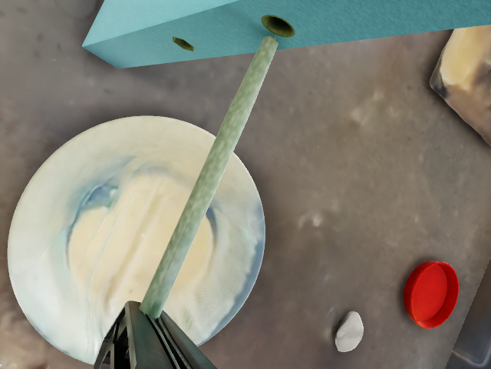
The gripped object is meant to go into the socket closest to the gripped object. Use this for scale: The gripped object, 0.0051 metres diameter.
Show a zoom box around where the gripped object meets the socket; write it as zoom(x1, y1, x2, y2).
zoom(190, 0, 330, 140)
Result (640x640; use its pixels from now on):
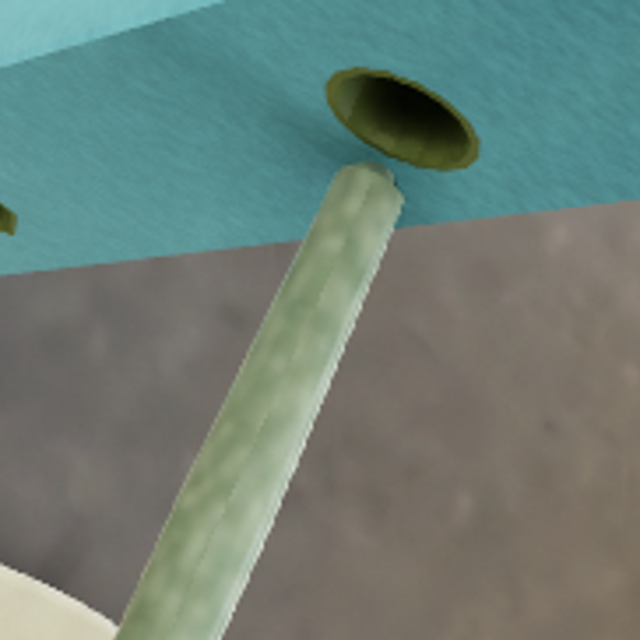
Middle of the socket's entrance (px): (402, 121)
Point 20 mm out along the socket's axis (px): (244, 470)
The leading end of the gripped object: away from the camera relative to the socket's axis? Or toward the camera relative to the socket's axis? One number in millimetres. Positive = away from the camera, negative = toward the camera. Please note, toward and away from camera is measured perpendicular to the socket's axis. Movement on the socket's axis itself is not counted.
6
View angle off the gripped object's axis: 66°
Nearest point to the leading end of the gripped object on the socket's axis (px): (400, 125)
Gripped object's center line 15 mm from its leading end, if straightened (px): (266, 417)
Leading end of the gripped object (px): (377, 171)
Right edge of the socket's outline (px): (468, 153)
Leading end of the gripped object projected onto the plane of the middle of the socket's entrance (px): (379, 167)
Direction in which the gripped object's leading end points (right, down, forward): [0.40, -0.91, 0.08]
